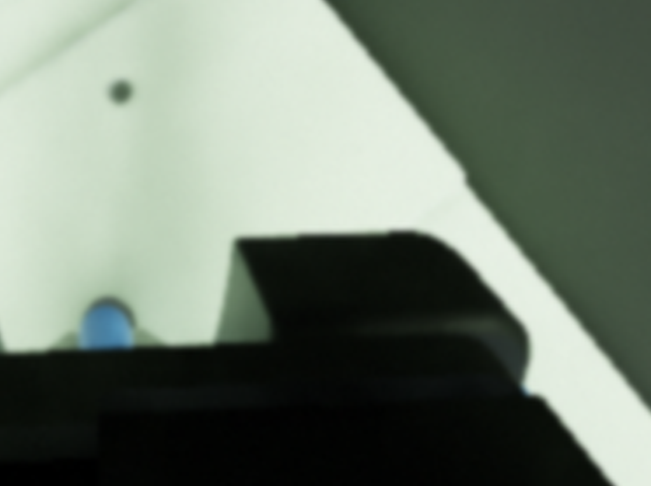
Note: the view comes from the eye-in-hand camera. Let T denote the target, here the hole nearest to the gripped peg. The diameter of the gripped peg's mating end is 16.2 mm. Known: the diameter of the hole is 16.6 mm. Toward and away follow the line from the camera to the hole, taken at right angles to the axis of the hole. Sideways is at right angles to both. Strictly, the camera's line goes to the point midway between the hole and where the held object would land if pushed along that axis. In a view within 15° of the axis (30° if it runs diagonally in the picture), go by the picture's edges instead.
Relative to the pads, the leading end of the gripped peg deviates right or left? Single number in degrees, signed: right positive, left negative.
0
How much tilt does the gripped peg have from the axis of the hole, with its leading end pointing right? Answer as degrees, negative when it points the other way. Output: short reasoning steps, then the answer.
Leading end at (105, 332)
10 mm back along its center line: (105, 346)
If it were straight, that would be at (100, 345)
The difference has a component of 4.6 px right
At about 3.57 px/mm, that's 4.6 / 3.57 = 1.3 mm
Its tail end leans asin(1.3 / 10) = 7° that way, so its leading end points left
Answer: -7
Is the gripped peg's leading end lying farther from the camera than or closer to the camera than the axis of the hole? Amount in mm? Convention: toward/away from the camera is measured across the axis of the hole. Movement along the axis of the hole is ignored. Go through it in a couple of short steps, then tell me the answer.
Leading end at (105, 332), hole at (109, 325)
Gap along the axis ≈ 5.0 mm
Pushed straight in, it lands at (107, 327)
Its miss has a component of 1.8 px farther from the camera
Scale that way ≈ 3.42 px/mm
Offset = 1.8 / 3.42 = 0.5 mm
Answer: farther, 0.5 mm
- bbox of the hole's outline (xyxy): [82, 296, 135, 355]
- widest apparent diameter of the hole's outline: 60 px
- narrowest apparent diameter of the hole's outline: 52 px
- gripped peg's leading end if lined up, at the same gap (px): (107, 331)
